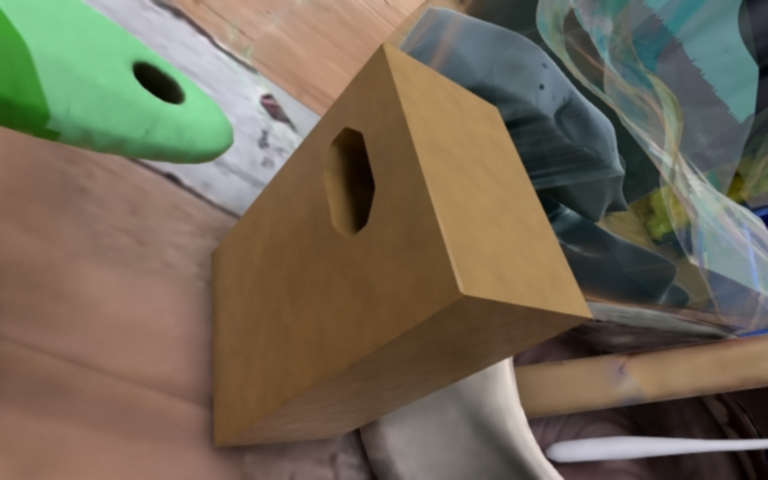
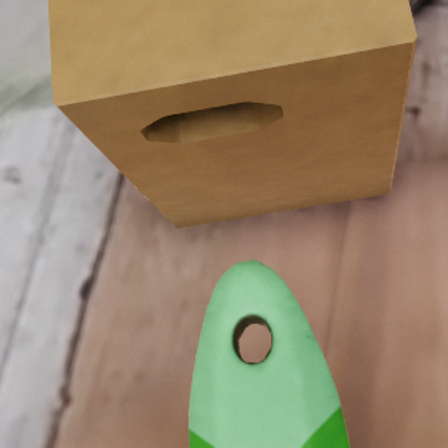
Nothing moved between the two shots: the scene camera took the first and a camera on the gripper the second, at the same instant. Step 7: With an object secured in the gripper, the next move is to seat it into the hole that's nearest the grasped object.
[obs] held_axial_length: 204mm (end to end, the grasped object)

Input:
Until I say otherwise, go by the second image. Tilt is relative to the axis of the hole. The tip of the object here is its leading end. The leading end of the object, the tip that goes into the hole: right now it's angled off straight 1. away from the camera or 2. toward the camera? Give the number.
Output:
1
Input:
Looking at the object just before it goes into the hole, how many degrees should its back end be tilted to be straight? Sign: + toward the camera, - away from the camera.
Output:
-9°
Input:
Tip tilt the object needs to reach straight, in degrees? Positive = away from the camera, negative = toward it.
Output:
-9°
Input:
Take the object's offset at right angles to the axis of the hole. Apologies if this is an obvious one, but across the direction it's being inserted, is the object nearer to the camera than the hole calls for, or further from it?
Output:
nearer
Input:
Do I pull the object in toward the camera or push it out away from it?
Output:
Push it out away from the camera, 3 mm.
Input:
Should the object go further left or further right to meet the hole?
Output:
left
